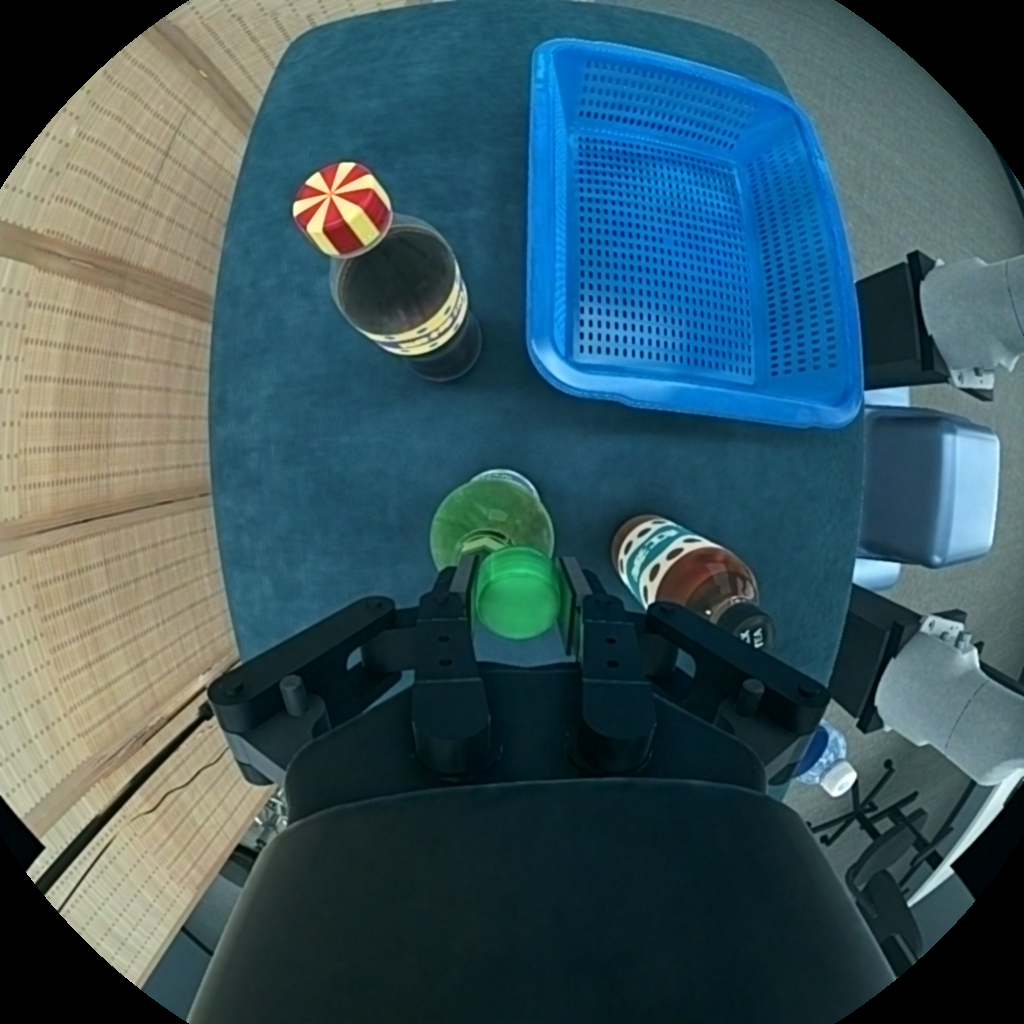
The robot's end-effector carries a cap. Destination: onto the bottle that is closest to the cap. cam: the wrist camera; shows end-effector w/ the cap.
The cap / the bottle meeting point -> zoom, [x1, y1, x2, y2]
[430, 460, 670, 700]
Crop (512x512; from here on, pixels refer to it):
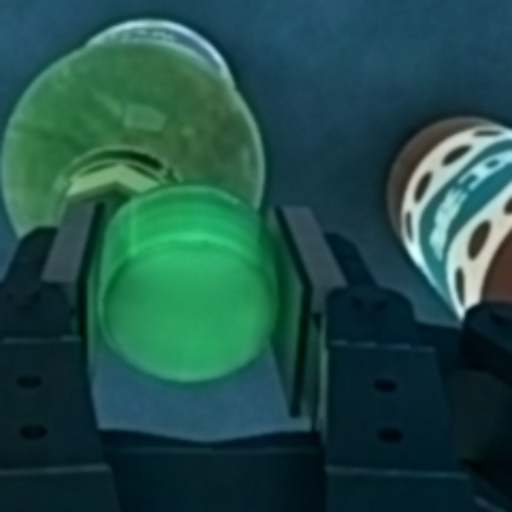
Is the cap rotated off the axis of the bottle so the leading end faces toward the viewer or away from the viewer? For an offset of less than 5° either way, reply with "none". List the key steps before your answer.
Leading end at [187, 256]
10 mm back along its center line: [188, 287]
If it were straight, that would be at [187, 275]
The difference has a component of 12.8 px away from the viewer
At about 5.57 px/mm, that's 12.8 / 5.57 = 2.3 mm
Its tail end leans asin(2.3 / 10) = 13° that way, so its leading end points toward the viewer
Final answer: toward
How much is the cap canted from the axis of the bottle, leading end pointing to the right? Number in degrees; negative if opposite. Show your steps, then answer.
Leading end at [187, 256]
10 mm back along its center line: [188, 287]
If it were straight, that would be at [187, 275]
The difference has a component of 2.1 px to the right
At about 5.94 px/mm, that's 2.1 / 5.94 = 0.4 mm
Its tail end leans asin(0.4 / 10) = 2° that way, so its leading end points to the left
Final answer: -2
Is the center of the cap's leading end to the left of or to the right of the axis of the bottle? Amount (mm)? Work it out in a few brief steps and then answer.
Leading end at [187, 256], bottle at [111, 247]
Gap along the axis ≈ 4.9 mm
Pushed straight on, it lands at [187, 248]
Its miss has a component of 75.5 px to the right
Scale that way ≈ 5.44 px/mm
Offset = 75.5 / 5.44 = 13.9 mm
Final answer: 13.9 mm right
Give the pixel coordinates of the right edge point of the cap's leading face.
[272, 264]
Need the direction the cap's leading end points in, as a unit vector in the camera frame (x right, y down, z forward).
[0.00, -0.38, 0.93]
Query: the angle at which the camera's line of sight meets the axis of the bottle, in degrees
18
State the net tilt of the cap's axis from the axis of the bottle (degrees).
13
